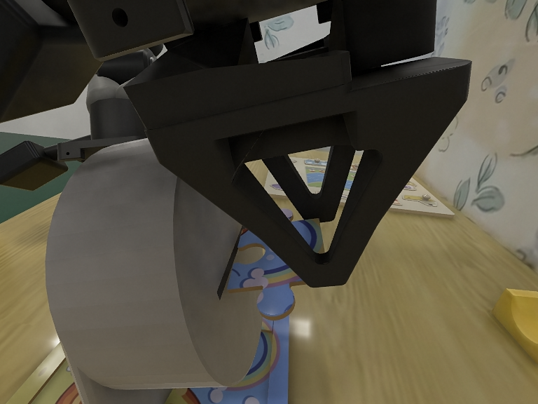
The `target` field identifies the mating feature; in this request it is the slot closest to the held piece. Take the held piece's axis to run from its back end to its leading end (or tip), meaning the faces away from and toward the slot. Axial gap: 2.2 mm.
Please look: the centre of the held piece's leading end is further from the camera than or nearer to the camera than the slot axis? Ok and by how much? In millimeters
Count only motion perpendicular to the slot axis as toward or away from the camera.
10.6 mm nearer
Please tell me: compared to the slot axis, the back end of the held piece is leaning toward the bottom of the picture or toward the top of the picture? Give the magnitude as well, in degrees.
1.3° up
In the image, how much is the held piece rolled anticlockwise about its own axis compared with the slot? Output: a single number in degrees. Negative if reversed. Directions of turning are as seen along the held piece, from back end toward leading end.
6.0
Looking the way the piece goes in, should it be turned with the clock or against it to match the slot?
With it
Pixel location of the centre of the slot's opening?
x=237, y=244
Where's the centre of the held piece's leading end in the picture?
x=236, y=256
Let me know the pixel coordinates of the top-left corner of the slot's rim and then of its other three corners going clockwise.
x=248, y=210, x=249, y=216, x=219, y=300, x=216, y=292
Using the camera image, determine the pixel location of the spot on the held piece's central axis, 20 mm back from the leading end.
x=276, y=251
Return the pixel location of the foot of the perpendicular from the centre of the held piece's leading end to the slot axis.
x=241, y=244
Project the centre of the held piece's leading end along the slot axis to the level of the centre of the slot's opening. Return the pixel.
x=231, y=257
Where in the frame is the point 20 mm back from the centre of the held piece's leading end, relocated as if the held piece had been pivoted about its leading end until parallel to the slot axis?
x=276, y=252
